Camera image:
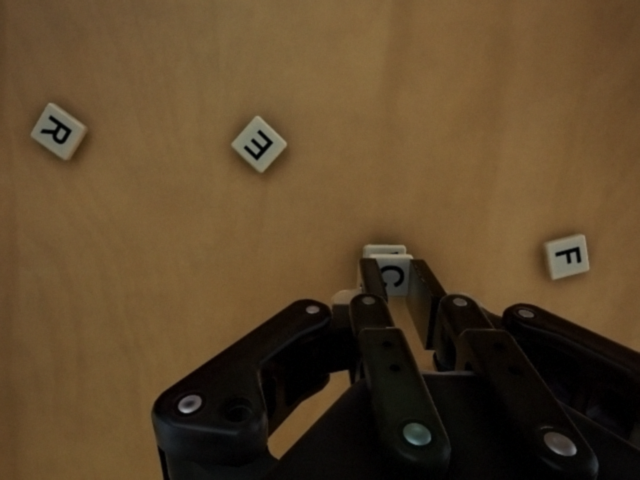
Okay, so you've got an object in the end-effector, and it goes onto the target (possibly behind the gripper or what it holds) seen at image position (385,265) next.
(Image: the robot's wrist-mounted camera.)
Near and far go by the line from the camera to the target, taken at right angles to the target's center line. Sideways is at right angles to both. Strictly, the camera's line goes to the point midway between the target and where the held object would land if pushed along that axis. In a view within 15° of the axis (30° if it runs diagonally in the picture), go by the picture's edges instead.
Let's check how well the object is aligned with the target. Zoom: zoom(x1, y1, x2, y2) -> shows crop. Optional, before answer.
zoom(340, 230, 440, 330)
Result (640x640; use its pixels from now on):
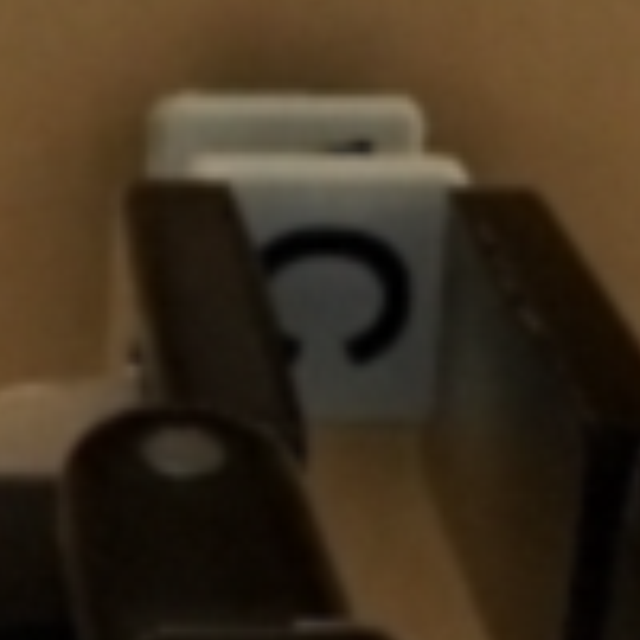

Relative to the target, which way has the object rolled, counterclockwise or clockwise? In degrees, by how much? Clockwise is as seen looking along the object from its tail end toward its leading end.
0 deg
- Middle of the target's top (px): (293, 228)
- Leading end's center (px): (314, 281)
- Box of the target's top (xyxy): [160, 102, 428, 352]
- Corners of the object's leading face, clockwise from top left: (184, 150), (461, 152), (441, 408), (172, 405)
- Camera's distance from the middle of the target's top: 18.7 cm
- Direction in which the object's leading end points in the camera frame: [0.00, -0.27, 0.96]
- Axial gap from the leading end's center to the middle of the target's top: 12.5 mm
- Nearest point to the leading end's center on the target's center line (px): (320, 280)
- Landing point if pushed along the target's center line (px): (287, 229)
